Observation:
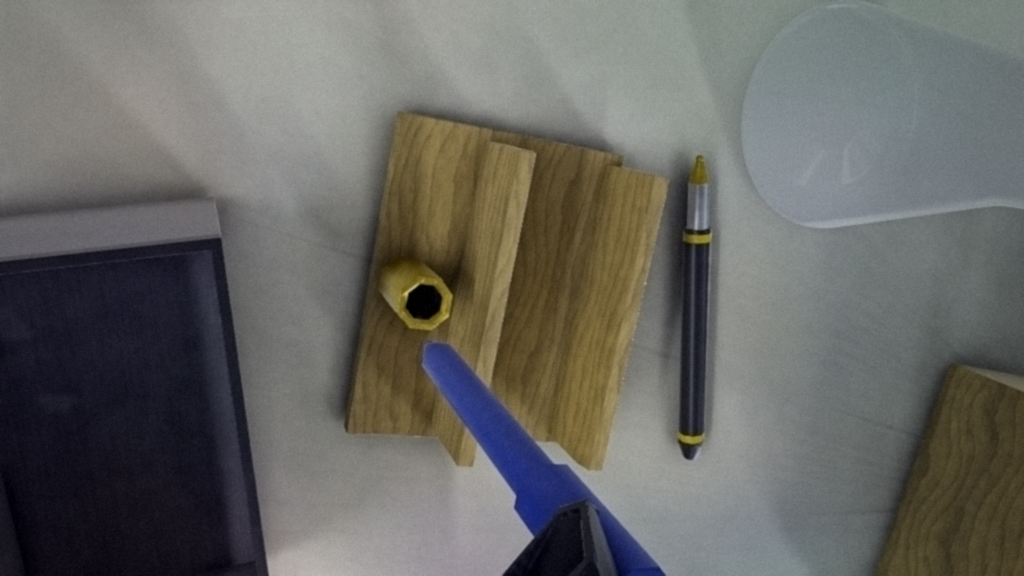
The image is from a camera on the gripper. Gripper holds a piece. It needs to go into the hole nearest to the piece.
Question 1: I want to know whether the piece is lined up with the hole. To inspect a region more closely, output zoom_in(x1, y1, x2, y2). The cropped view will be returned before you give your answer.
zoom_in(310, 250, 480, 420)
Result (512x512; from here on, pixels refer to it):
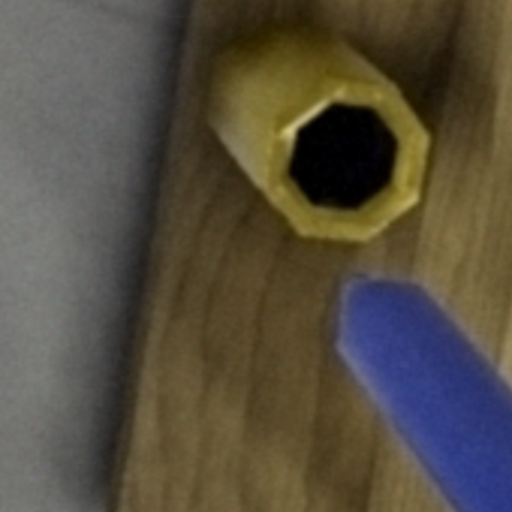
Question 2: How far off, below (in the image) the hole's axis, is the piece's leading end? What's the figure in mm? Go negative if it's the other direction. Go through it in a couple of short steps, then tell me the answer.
Leading end at [353, 284], hole at [346, 160]
Gap along the axis ≈ 9.2 mm
Pushed straight in, it lands at [331, 256]
Its miss has a component of 94.8 px down in the image
Scale that way ≈ 9.19 px/mm
Offset = 94.8 / 9.19 = 10.3 mm
So: +10.3
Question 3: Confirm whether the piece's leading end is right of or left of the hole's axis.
Left
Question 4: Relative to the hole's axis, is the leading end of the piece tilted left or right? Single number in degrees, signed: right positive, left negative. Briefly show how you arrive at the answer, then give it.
Leading end at [353, 284]
50 mm back along its center line: [499, 467]
If it were straight, that would be at [509, 471]
The difference has a component of 9.5 px left
At about 11.57 px/mm, that's 9.5 / 11.57 = 0.8 mm
Its rear end leans asin(0.8 / 50) = 1° that way, so its leading end points right
So: +1
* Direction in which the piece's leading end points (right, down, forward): [-0.33, -0.24, 0.91]
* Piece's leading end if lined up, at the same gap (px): [370, 184]
